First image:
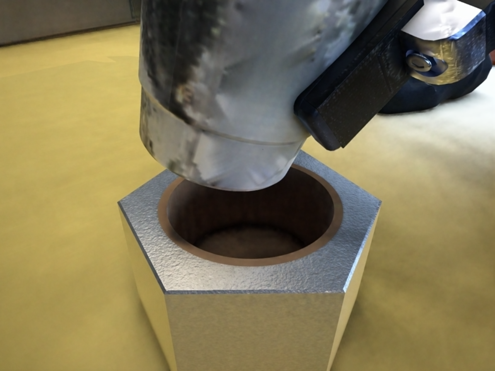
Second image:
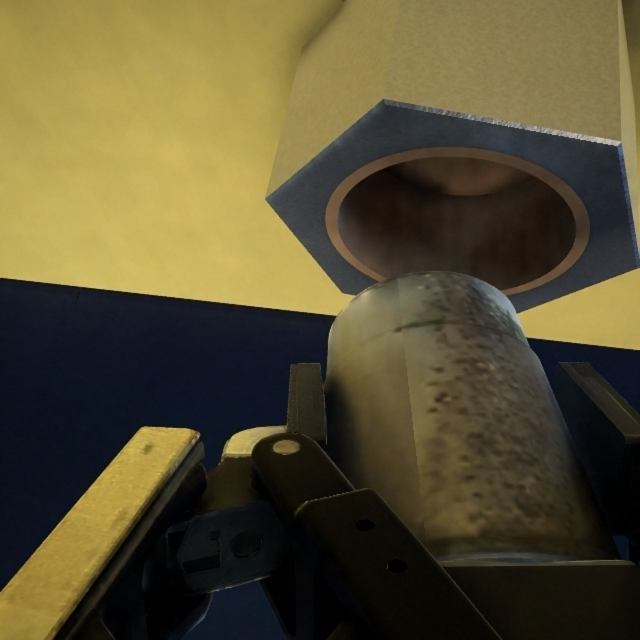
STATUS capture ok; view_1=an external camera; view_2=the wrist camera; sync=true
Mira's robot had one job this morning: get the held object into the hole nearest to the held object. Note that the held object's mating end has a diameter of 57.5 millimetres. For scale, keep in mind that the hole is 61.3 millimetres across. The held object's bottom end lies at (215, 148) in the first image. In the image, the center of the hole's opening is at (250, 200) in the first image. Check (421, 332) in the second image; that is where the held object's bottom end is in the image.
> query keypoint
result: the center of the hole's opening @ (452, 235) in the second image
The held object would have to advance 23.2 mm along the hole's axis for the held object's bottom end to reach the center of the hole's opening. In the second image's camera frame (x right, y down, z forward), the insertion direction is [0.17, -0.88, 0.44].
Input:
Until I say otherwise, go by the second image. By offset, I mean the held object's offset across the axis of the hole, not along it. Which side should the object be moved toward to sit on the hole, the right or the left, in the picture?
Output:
right
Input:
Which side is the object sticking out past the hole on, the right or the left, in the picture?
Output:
left
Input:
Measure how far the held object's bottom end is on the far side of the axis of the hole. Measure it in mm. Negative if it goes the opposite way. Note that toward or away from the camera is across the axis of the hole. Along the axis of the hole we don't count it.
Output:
11.1
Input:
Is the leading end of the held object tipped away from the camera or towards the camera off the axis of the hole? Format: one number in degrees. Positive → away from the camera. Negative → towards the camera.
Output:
12
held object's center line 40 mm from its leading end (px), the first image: (254, 22)
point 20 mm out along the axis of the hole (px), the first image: (251, 152)
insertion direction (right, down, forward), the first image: [-0.01, 0.84, 0.55]
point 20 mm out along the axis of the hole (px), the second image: (445, 302)
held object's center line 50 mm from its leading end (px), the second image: (448, 514)
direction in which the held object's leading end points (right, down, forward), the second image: [-0.02, -0.77, 0.64]
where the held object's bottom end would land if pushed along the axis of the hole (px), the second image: (429, 256)
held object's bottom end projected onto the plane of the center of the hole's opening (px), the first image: (218, 205)
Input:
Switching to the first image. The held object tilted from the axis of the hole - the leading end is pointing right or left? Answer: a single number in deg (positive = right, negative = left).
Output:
-17
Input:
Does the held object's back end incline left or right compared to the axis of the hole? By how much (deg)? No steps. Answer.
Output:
right, 17 deg
